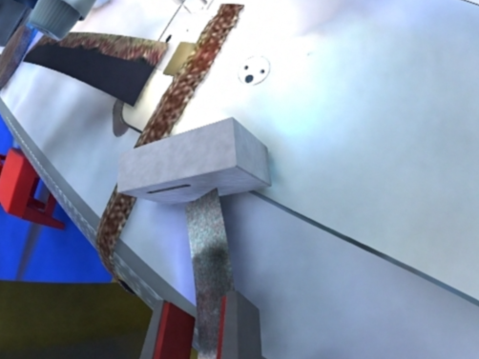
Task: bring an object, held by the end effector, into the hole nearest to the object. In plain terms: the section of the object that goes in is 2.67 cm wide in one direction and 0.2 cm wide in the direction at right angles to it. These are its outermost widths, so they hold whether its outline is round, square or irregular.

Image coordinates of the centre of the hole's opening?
(167, 189)
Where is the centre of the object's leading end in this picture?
(200, 197)
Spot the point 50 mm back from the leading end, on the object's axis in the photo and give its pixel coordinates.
(209, 289)
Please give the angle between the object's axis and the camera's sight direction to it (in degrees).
64°
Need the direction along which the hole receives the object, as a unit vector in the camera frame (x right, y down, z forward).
[-0.05, -0.94, 0.34]
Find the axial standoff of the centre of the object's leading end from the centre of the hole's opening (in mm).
4 mm
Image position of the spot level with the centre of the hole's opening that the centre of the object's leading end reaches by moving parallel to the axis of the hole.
(199, 190)
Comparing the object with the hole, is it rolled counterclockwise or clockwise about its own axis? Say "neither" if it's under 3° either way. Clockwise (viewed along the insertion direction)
Counterclockwise
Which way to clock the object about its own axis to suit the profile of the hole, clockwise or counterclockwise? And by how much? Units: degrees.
Clockwise, 14°
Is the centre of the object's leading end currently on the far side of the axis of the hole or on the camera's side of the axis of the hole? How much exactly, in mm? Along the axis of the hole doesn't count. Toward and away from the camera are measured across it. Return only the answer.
Far side, 3 mm
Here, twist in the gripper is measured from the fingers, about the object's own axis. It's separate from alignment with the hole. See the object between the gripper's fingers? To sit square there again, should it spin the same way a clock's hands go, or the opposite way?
It should spin the same way as a clock's hands, by 16°.
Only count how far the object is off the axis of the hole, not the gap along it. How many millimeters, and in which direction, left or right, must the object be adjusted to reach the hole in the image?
17 mm, left
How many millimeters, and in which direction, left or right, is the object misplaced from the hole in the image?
17 mm, right
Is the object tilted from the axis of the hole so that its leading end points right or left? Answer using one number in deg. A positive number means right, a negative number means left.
-2
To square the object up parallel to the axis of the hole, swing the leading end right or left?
Right
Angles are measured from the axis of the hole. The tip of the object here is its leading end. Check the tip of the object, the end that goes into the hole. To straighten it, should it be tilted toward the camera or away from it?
Toward the camera
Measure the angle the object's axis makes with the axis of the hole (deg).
14°
